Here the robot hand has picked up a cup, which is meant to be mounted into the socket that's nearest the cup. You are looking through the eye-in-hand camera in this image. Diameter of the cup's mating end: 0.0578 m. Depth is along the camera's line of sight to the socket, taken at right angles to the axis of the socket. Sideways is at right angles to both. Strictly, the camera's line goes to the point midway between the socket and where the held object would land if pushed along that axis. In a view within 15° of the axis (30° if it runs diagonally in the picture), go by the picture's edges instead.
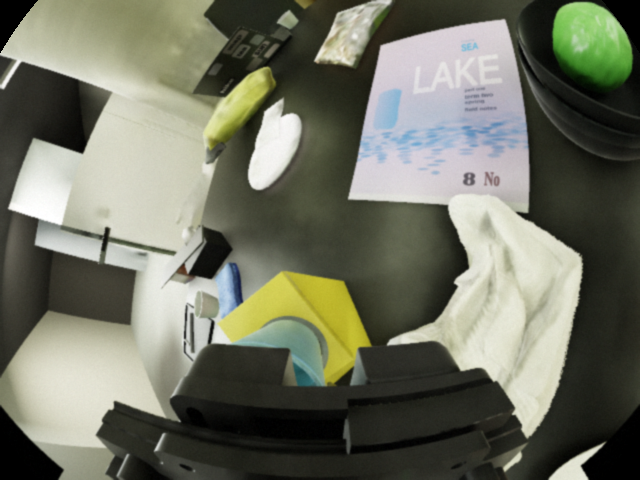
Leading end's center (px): x=288, y=349
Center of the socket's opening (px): x=290, y=352
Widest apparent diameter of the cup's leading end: 63 px
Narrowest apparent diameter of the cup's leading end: 55 px
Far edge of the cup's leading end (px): x=276, y=371
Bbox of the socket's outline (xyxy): [259, 322, 321, 380]
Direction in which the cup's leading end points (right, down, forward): [0.10, 0.00, 1.00]

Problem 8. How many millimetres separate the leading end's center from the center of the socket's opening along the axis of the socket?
Unclear at this size: probably 9 to 34 mm. A closer look would help.
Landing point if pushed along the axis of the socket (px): x=291, y=344

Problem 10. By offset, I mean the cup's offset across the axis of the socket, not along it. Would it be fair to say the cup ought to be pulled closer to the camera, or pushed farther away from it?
pushed

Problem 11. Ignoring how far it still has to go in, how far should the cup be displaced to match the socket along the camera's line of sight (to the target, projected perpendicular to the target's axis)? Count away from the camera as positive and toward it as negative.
+7.2 mm

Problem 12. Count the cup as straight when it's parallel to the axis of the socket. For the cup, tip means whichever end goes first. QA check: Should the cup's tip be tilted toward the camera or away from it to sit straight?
The tip should be tilted 6° away from the camera.

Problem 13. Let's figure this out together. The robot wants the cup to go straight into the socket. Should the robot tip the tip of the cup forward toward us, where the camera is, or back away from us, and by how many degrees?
Back away from us, 6 degrees.
